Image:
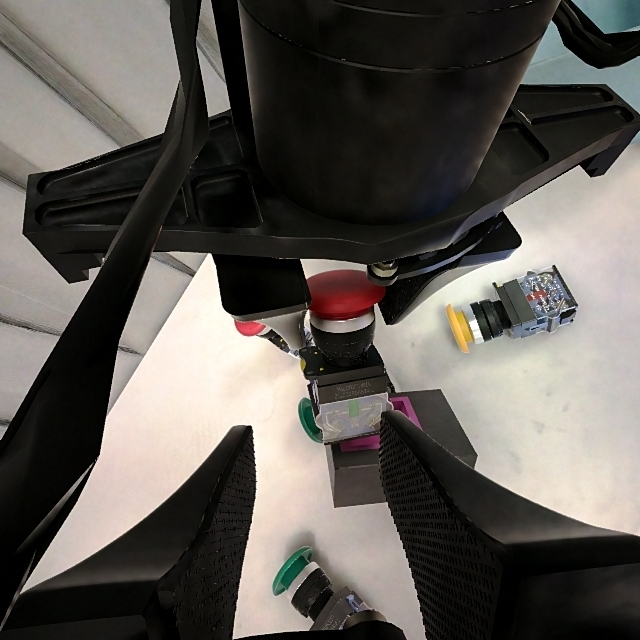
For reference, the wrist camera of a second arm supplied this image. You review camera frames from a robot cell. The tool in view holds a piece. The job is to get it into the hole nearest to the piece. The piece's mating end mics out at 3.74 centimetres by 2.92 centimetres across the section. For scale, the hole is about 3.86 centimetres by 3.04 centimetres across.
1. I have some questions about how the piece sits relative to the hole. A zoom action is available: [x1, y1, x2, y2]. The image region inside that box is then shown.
[200, 230, 540, 570]
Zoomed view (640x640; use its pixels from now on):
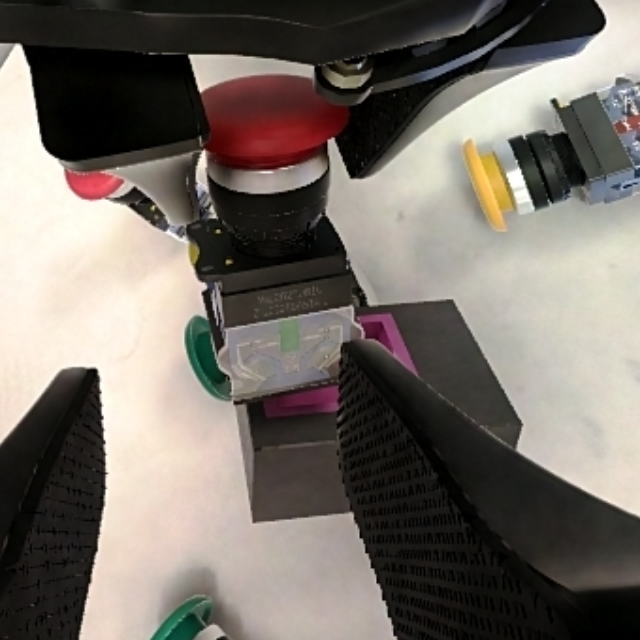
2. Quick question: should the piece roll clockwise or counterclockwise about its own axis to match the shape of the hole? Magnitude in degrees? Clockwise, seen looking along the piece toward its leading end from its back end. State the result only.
4 degrees clockwise
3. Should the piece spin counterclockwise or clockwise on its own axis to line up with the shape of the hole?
Clockwise
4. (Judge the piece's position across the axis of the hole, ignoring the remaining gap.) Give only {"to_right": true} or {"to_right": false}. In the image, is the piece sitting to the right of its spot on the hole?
{"to_right": false}
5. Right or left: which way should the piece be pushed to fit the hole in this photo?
It should be pushed to the right.
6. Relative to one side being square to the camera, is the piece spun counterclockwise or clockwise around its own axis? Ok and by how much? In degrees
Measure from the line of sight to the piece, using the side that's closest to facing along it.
12 degrees counterclockwise
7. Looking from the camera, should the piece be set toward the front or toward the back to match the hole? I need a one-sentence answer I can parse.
It should be set toward the back.
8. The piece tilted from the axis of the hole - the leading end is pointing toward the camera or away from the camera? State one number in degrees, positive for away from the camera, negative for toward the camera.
-3
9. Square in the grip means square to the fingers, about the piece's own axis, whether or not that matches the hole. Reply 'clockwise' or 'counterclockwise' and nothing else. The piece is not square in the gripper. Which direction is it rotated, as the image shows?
clockwise
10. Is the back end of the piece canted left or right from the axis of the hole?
Left
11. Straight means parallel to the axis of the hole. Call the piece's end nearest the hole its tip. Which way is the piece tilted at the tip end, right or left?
Right
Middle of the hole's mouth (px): [333, 361]
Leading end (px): [281, 356]
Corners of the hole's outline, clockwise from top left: [262, 331], [381, 321], [412, 394], [278, 407]
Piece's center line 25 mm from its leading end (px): [276, 282]
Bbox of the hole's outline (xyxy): [262, 321, 412, 407]
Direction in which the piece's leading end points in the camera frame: [0.08, 0.89, 0.45]
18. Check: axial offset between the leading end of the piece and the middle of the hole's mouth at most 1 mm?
No
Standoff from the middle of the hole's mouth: 15 mm
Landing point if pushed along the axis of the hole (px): [279, 394]
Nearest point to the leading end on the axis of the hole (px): [336, 323]
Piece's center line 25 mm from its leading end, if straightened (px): [283, 286]
